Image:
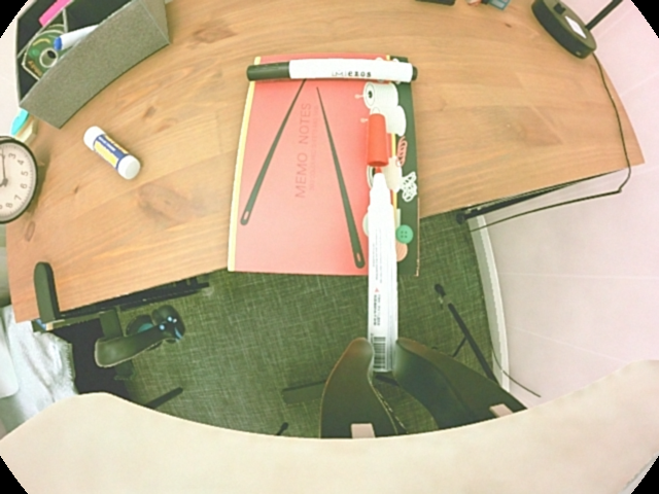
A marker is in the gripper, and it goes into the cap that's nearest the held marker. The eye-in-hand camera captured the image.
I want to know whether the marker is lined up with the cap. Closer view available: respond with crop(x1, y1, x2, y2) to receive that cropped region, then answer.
crop(300, 140, 410, 250)
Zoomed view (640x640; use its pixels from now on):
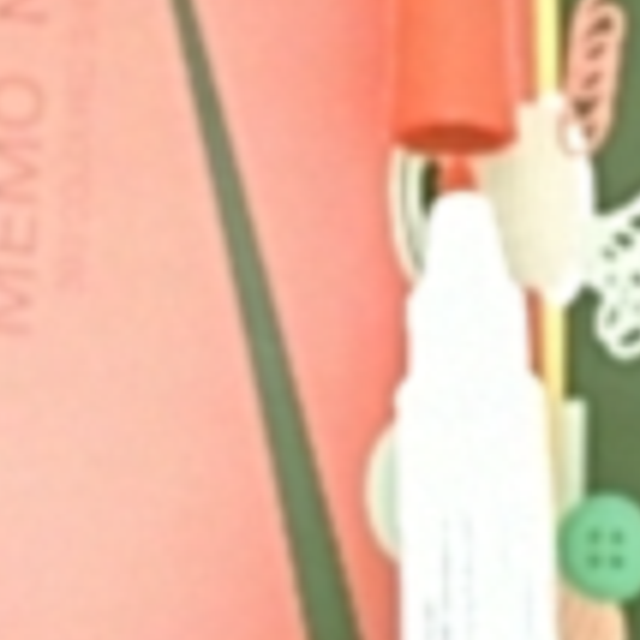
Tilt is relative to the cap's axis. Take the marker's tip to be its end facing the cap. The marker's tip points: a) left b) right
a
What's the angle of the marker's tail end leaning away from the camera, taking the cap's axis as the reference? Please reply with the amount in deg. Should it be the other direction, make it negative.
-15
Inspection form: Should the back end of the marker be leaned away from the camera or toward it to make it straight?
The back end should be leaned 15° away from the camera.
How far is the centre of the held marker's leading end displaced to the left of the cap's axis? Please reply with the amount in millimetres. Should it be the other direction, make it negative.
-1
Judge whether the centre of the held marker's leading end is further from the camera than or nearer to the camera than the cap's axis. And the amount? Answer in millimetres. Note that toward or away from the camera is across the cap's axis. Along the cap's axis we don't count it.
further, 2 mm
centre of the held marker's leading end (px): x=457, y=166
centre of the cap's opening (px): x=453, y=138
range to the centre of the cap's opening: 18.0 cm
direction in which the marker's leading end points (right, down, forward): [0.03, -0.96, 0.29]
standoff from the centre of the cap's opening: 3 mm
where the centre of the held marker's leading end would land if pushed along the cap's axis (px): x=457, y=144
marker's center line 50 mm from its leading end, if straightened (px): x=453, y=604
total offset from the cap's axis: 2 mm
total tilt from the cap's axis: 15°
